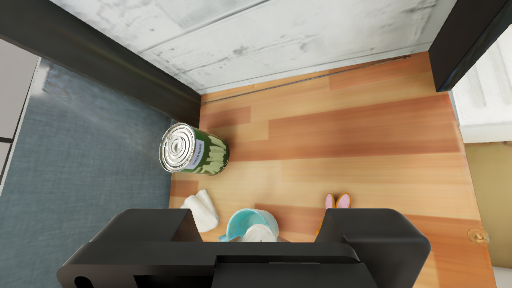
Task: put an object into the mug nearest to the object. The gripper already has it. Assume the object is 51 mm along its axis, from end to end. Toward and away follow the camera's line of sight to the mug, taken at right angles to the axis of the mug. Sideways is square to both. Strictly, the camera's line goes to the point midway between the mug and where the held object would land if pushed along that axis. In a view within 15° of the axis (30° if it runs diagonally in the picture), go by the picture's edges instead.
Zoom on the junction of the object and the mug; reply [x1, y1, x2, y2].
[190, 138, 340, 288]
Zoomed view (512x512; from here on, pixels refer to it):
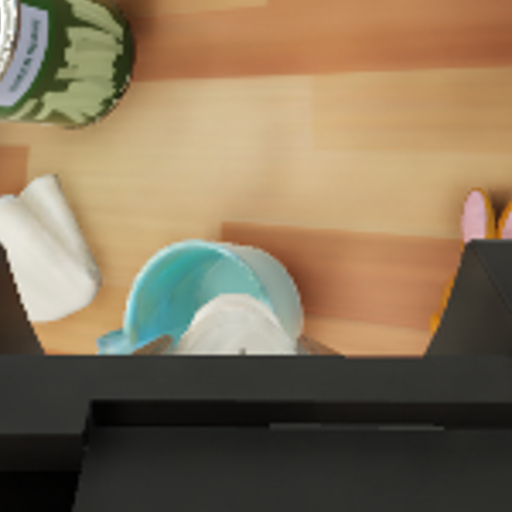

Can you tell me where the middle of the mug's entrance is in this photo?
(196, 333)

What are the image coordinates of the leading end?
(235, 347)

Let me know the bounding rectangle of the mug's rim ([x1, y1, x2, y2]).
[127, 245, 272, 427]

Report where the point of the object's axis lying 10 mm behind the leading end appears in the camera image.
(235, 352)

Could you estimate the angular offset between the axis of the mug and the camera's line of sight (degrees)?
32°

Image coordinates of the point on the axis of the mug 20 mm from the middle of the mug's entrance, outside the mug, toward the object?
(163, 349)

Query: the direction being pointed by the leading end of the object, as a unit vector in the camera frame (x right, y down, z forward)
[0.02, 0.34, 0.94]

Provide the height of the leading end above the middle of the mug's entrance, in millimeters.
14.8 mm

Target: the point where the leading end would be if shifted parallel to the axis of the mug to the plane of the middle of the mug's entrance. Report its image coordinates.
(255, 335)

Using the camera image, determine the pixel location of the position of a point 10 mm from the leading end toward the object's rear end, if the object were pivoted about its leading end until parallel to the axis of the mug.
(219, 356)

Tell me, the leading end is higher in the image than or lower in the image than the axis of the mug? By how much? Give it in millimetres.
lower, 8.6 mm

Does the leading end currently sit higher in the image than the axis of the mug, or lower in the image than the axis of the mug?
lower

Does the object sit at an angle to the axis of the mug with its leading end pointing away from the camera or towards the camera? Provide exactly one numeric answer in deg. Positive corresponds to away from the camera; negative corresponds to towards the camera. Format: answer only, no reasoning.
26

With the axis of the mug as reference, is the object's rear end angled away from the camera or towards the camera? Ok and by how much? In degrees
towards, 26°

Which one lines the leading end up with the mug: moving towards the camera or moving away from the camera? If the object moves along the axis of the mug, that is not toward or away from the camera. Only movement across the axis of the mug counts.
away

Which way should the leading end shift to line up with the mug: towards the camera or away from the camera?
away
